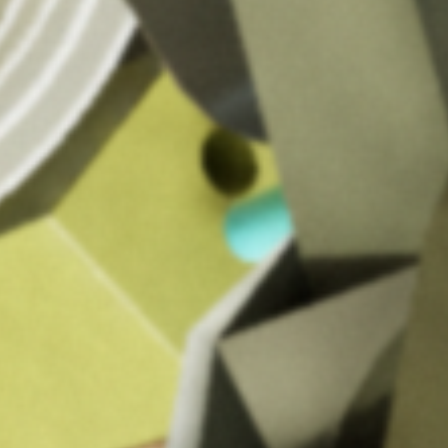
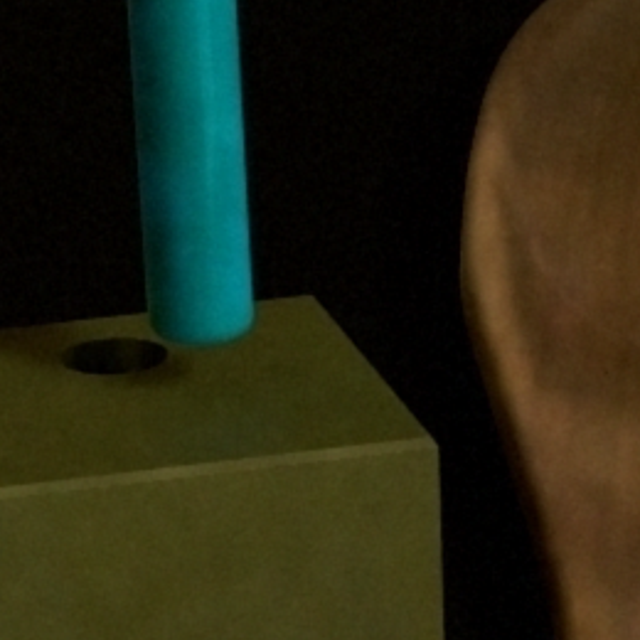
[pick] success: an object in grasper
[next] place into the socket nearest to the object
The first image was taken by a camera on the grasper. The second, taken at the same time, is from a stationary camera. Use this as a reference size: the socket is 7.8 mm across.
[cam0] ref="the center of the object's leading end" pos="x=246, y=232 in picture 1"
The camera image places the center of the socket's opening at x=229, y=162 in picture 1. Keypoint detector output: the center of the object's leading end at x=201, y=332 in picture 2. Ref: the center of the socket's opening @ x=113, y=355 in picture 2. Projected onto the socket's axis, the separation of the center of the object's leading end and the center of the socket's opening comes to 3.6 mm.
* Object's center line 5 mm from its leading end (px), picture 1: x=273, y=221
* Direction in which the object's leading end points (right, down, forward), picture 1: [-0.61, 0.30, 0.73]
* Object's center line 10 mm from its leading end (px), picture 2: x=193, y=194
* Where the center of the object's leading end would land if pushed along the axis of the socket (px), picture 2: x=204, y=382
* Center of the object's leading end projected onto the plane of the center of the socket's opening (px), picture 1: x=225, y=240

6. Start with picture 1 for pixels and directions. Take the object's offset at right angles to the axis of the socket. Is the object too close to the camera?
Yes.
